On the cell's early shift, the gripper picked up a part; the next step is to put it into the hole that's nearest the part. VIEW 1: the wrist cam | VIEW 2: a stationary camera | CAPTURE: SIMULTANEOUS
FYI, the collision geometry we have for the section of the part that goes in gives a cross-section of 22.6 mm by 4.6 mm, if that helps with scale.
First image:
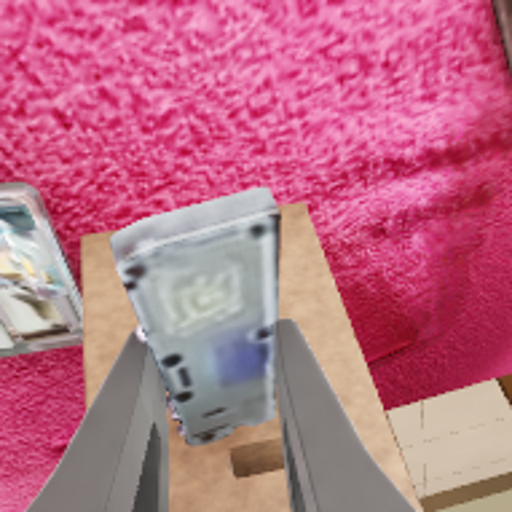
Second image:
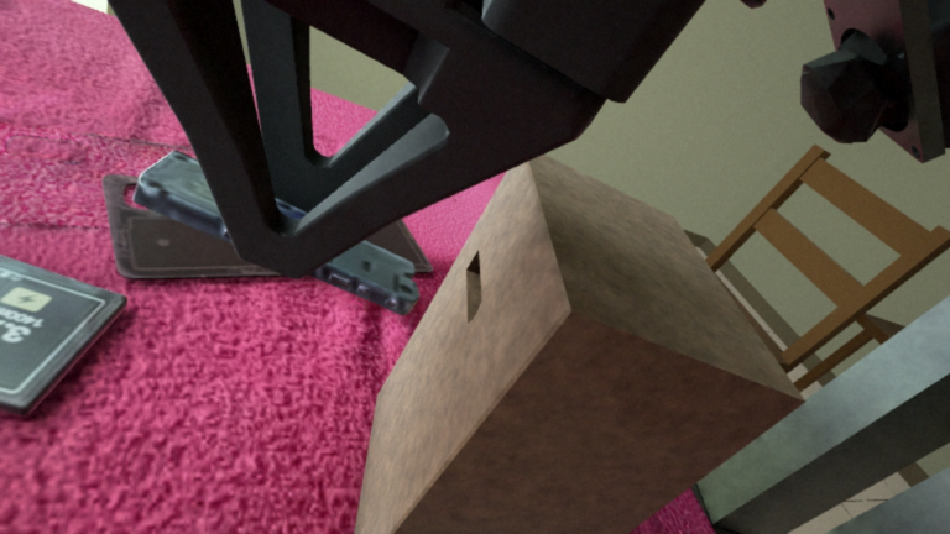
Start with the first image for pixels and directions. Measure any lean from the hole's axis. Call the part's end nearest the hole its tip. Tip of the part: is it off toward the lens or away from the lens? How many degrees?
Away from the lens, 6.0°
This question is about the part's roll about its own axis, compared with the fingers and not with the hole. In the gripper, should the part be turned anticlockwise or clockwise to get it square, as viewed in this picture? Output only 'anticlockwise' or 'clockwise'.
clockwise
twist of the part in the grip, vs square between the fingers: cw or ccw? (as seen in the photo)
ccw
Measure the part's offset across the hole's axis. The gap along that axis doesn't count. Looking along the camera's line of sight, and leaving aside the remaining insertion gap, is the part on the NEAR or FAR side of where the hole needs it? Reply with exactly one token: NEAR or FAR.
NEAR
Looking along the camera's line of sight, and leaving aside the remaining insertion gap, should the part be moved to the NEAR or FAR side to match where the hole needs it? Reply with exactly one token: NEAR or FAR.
FAR
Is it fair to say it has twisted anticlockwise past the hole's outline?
Yes
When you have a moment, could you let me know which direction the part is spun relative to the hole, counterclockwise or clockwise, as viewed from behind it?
Counterclockwise
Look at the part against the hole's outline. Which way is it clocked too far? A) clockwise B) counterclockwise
B
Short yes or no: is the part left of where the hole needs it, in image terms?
Yes
